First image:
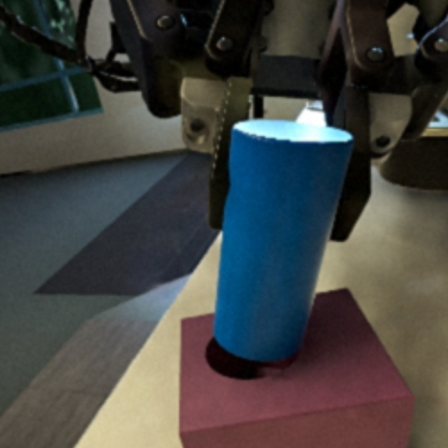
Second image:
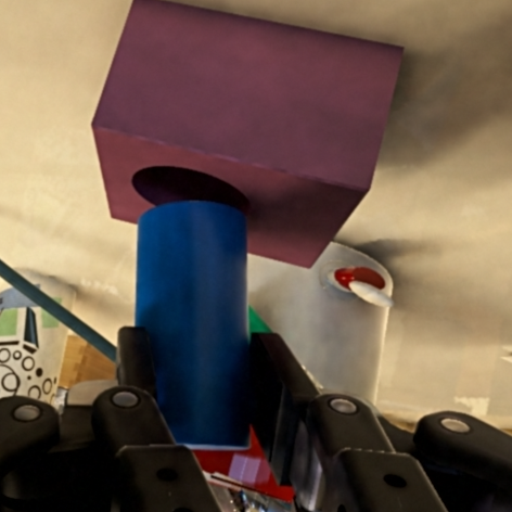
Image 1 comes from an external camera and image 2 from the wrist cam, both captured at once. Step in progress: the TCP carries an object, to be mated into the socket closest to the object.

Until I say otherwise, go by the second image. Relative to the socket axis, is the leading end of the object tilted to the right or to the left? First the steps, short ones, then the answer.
Leading end at (191, 221)
50 mm back along its center line: (190, 404)
If it were straight, that would be at (139, 396)
The difference has a component of 50.6 px to the right
At about 3.91 px/mm, that's 50.6 / 3.91 = 12.9 mm
Its back end leans asin(12.9 / 50) = 15° that way, so its leading end points to the left
Answer: Left
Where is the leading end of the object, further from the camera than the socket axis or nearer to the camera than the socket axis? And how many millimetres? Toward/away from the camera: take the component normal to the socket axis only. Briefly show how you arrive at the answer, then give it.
The second image: leading end at (191, 221), socket at (190, 196)
The first image: leading end at (257, 334), socket at (252, 346)
Let g be the gap along the axis, d the offset away from the second image's camera, and s the offset to the right in the second image
s ≈ 2.3 mm
In the second image it looks 6.5 mm out along the axis: 0.92 g + 0.39 d = 6.5
In the first image it looks 3.6 mm out along the axis: 0.79 g - 0.61 d - 0.03 s = 3.6
Solving: g = 6.2 mm, d = 2.0 mm
Answer: 2.0 mm further
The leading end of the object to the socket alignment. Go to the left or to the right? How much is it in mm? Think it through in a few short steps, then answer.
Leading end at (191, 221), socket at (190, 196)
Gap along the axis ≈ 6.2 mm
Pushed straight in, it lands at (197, 201)
Its miss has a component of 8.5 px to the right
Scale that way ≈ 3.65 px/mm
Offset = 8.5 / 3.65 = 2.3 mm
Answer: 2.3 mm left
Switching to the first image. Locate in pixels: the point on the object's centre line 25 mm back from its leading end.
(269, 265)
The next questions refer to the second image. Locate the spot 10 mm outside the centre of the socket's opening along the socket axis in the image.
(180, 229)
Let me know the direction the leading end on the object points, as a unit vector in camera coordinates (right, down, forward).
[0.04, -0.97, 0.24]
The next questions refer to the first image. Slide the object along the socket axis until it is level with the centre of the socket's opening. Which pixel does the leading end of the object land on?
(259, 349)
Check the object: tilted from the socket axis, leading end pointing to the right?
No
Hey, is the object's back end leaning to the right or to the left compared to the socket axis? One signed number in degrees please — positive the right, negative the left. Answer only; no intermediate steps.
15
